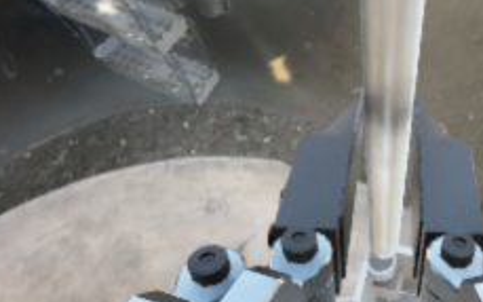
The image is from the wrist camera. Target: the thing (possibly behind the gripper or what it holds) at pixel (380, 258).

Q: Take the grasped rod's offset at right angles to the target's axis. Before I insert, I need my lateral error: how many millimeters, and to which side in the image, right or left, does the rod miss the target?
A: 2.5 mm, right
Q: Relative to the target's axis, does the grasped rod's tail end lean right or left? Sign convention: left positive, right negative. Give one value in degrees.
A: -1.3
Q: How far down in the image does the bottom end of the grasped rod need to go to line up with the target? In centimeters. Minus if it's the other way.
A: 0.02
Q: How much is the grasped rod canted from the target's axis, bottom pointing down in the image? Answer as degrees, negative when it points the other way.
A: 9.4
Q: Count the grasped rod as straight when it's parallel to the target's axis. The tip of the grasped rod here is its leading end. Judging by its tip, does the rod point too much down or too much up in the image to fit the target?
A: down
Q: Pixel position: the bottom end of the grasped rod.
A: x=383, y=245
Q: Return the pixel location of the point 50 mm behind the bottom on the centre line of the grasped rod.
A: x=385, y=202
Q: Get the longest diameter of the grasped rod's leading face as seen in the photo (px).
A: 28 px
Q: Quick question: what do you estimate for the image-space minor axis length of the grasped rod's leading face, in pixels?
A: 27 px
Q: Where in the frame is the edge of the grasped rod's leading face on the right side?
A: x=397, y=246
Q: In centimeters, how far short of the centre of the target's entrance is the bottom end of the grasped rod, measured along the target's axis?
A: Can't tell exactly when looking along the axis: about 2.90 to 5.70 cm. A side view would settle it.
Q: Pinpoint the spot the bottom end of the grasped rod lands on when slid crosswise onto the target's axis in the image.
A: x=378, y=246
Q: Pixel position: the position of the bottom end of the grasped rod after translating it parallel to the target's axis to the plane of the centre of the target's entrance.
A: x=384, y=258
